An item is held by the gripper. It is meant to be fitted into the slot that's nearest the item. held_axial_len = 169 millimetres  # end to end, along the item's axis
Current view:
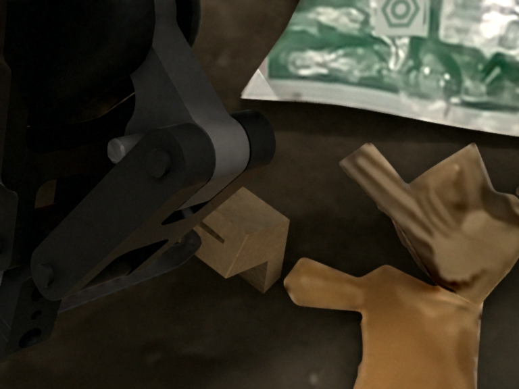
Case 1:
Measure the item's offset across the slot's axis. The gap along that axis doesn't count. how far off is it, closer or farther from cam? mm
farther, 1 mm
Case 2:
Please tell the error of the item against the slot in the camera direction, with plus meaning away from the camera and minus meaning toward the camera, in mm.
+1 mm
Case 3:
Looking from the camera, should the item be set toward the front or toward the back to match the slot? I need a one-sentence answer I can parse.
It should be set toward the front.
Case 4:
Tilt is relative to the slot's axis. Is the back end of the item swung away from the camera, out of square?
Yes
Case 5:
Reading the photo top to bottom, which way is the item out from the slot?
Toward the bottom
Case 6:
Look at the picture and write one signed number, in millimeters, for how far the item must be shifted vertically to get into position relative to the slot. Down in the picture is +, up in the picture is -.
-1 mm
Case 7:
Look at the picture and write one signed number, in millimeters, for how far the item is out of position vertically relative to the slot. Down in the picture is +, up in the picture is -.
+1 mm
